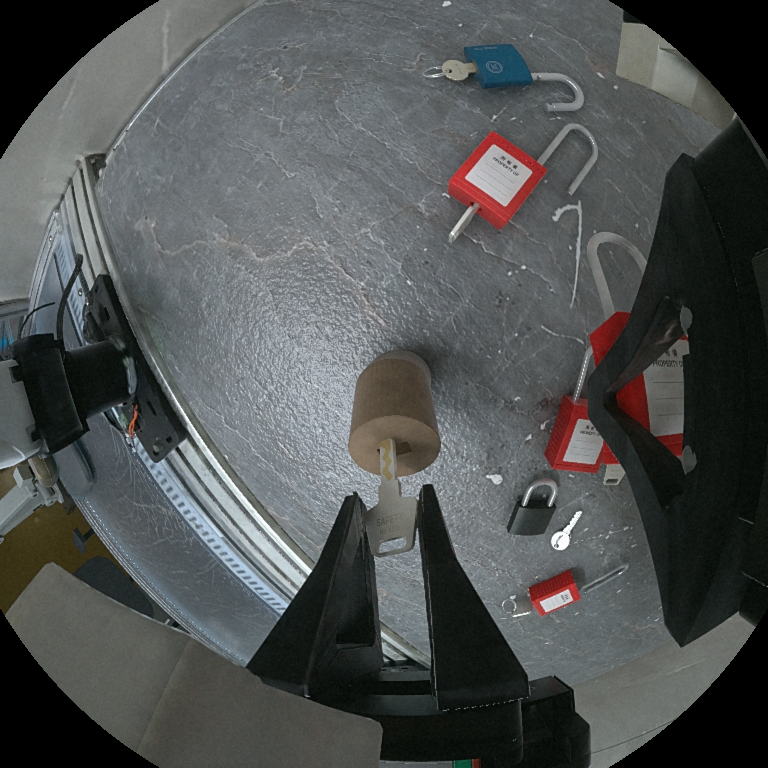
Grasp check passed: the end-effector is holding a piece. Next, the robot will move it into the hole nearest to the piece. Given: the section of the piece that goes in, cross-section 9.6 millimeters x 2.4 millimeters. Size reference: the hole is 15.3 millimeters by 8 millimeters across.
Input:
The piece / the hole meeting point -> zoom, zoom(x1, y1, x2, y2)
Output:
zoom(320, 400, 450, 530)
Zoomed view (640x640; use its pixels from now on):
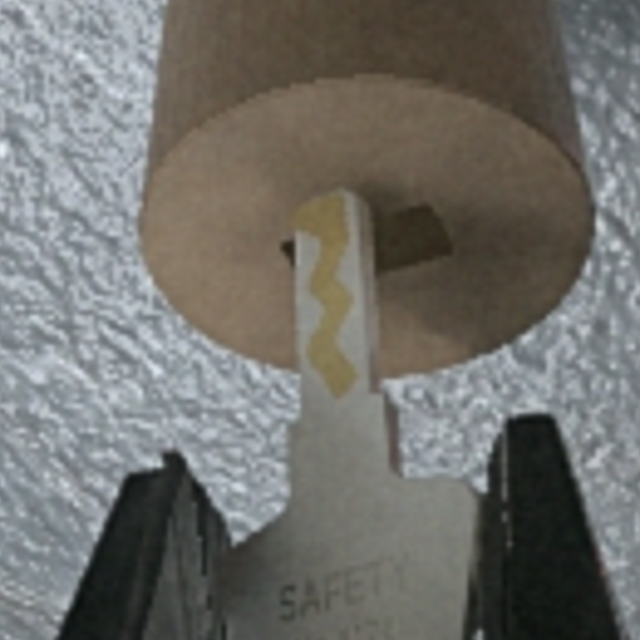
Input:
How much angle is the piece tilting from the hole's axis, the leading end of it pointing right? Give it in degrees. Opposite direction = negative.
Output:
-2
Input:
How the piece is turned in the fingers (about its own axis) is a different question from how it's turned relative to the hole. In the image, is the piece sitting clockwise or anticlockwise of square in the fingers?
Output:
anticlockwise
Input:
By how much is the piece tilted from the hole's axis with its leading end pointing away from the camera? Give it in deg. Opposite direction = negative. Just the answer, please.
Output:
-5
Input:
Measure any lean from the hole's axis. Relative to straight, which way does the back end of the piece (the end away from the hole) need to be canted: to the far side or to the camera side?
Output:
Camera side
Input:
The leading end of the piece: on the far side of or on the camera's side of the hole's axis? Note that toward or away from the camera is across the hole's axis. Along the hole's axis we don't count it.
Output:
Camera's side
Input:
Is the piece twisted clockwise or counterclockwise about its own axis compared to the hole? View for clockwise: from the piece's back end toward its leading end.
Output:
Counterclockwise
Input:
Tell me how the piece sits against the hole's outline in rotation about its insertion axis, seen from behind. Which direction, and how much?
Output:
Counterclockwise, 11 degrees
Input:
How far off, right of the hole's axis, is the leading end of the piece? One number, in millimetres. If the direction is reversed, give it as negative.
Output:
-3.6
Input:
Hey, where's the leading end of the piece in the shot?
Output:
x=328, y=199
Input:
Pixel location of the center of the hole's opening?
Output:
x=367, y=248
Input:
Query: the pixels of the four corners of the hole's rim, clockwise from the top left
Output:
x=276, y=242, x=430, y=201, x=457, y=254, x=308, y=292
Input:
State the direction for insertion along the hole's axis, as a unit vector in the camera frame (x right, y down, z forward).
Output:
[0.00, -0.60, 0.80]
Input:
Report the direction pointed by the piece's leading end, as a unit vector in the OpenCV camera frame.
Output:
[-0.03, -0.66, 0.75]
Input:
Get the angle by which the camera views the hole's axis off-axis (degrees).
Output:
49 degrees
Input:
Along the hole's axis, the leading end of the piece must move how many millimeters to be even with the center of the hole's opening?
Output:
0.1 mm
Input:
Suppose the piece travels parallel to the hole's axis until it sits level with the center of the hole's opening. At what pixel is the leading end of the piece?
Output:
x=328, y=199
